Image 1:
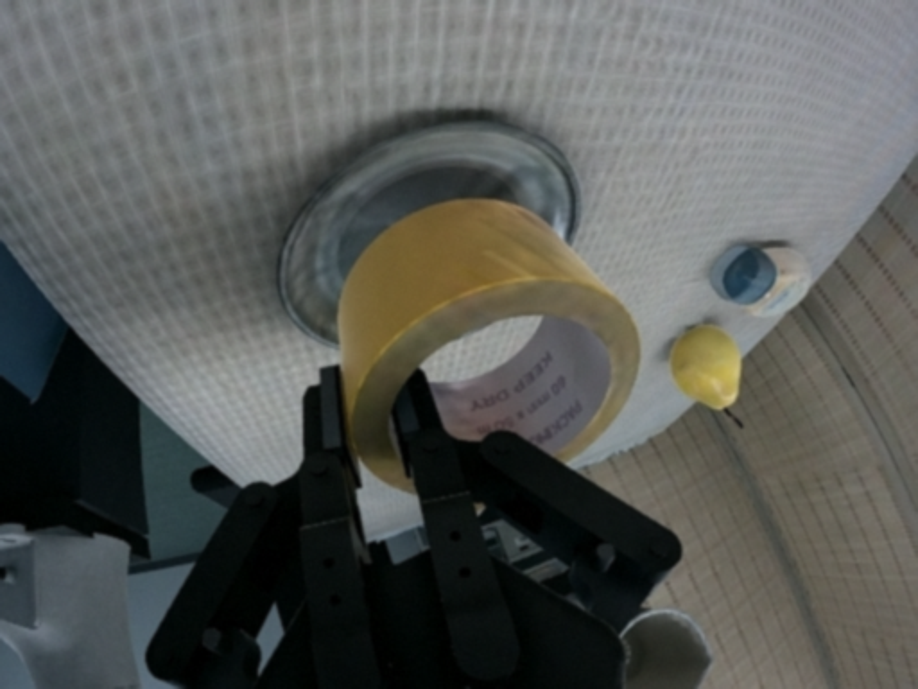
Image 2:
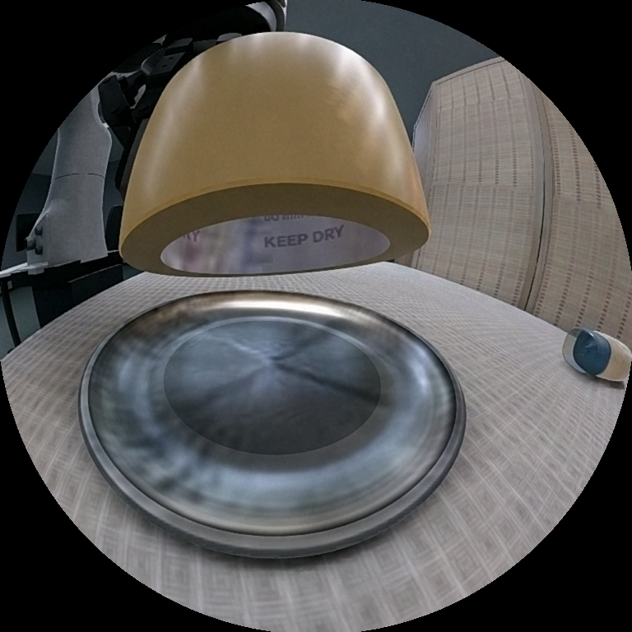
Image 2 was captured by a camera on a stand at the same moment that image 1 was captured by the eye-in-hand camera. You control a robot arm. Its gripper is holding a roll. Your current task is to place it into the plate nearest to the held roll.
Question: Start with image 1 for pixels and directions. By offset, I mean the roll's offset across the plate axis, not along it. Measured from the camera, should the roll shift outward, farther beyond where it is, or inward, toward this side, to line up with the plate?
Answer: Outward

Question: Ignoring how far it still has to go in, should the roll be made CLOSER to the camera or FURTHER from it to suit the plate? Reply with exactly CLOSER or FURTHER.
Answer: FURTHER

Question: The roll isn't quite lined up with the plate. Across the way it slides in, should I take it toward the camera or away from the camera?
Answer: away

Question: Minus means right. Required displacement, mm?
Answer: -1 mm

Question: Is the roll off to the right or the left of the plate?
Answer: It's off to the left.

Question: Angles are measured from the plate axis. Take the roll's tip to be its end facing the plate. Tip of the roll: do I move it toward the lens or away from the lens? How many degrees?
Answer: Toward the lens, 19°

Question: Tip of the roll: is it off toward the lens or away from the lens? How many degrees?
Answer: Away from the lens, 19°
